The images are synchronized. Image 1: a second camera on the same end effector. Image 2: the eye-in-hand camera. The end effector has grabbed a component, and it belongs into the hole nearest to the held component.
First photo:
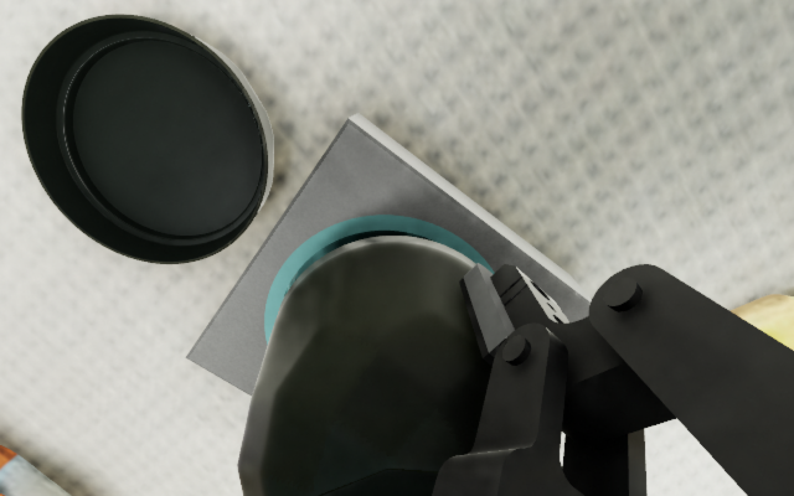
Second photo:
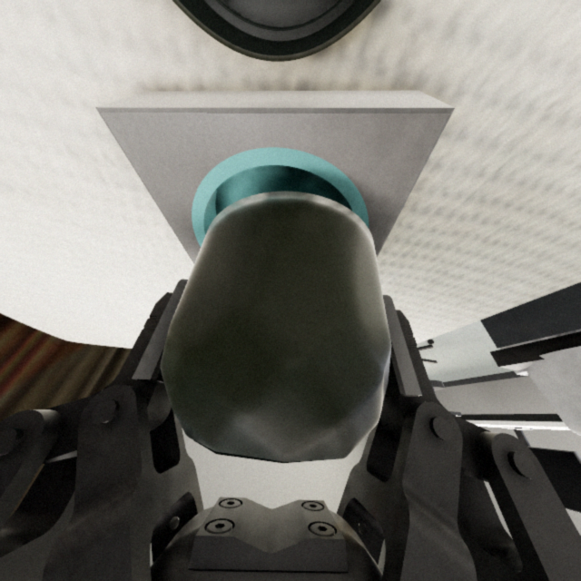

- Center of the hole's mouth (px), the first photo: x=387, y=333
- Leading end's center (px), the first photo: x=393, y=344
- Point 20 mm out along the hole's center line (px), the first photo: x=384, y=367
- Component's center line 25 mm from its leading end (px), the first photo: x=396, y=399
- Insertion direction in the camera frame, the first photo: [0.03, -0.35, 0.94]
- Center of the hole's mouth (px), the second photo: x=280, y=248
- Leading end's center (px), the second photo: x=289, y=266
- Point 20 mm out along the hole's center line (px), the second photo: x=277, y=276
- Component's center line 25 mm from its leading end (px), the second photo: x=285, y=314
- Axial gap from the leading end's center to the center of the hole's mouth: 14 mm
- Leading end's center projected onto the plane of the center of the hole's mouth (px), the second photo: x=290, y=247
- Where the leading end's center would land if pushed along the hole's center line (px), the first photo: x=394, y=322
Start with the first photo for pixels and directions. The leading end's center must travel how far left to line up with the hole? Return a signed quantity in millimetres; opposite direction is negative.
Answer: +2
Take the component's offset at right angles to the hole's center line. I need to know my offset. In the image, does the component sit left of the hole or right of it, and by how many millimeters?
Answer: Right of it, 2 mm
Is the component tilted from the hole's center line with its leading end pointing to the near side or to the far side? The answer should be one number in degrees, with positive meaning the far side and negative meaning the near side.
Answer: -4
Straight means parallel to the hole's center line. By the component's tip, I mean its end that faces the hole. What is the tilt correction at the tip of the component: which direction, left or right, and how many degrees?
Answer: Right, 4°
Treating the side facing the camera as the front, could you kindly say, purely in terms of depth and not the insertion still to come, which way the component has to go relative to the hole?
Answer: Toward the back
